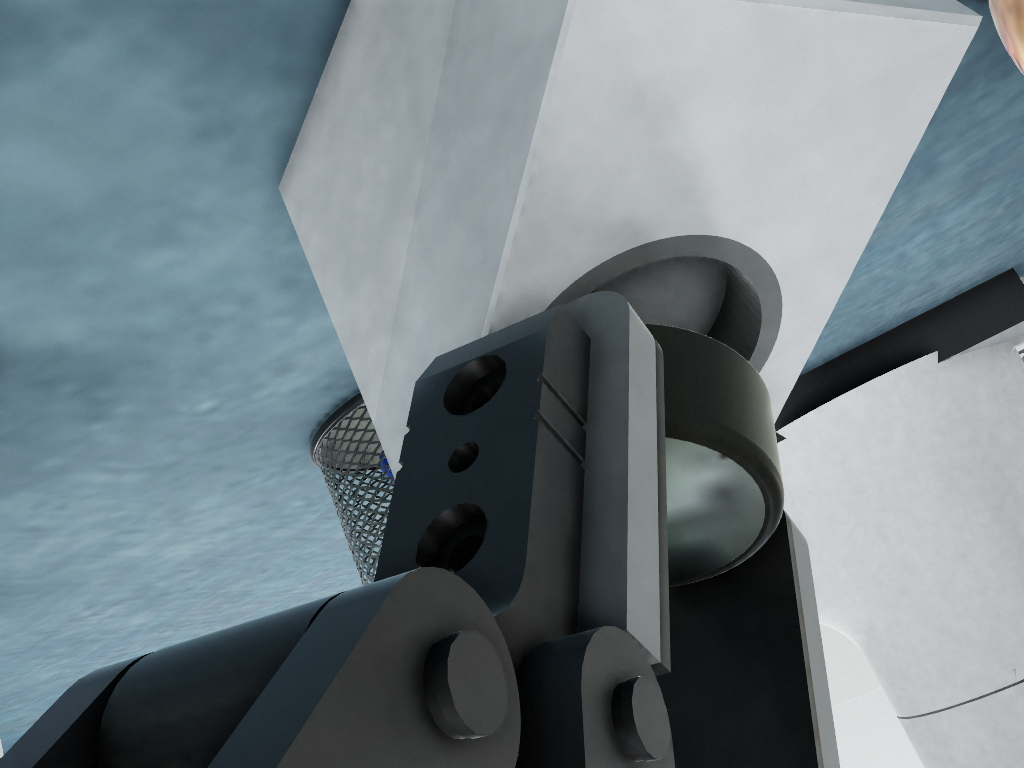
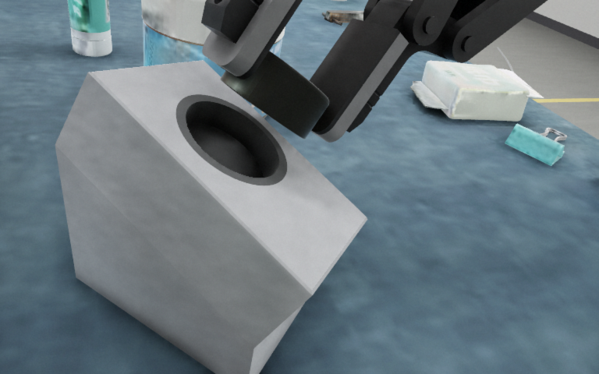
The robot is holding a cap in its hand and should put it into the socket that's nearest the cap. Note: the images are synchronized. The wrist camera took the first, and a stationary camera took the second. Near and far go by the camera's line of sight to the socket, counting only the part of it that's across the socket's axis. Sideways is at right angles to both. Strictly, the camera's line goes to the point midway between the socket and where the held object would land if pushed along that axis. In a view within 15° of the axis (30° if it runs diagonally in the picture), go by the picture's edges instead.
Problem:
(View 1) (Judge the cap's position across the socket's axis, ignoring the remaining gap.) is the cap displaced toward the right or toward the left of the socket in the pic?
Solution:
toward the left
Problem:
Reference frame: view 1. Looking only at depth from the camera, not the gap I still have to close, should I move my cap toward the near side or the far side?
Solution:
Toward the far side.
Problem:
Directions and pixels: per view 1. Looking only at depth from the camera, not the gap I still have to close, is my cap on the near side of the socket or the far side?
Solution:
It's on the near side.
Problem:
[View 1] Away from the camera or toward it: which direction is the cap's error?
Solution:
Toward the camera.
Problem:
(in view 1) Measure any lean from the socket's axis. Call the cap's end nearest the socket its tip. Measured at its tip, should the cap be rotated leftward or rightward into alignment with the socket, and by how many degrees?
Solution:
Leftward, 22°
